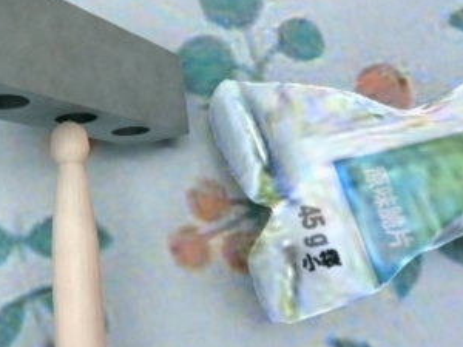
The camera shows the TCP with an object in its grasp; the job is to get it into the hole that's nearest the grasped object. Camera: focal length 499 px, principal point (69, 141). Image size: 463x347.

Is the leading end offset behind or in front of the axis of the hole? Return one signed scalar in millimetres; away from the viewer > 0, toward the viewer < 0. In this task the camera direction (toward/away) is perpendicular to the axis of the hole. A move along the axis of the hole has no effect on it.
-6

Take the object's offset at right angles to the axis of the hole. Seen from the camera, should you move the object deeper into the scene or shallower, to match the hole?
Deeper

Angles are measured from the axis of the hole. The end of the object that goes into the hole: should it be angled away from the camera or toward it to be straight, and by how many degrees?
Toward the camera, 5°

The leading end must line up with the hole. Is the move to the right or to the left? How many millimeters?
3 mm right
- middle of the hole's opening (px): (76, 118)
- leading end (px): (68, 122)
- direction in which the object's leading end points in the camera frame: [-0.05, -0.95, 0.30]
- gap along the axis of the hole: 3 mm
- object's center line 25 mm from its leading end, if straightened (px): (71, 192)
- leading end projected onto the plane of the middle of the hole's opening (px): (67, 114)
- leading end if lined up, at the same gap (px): (76, 126)
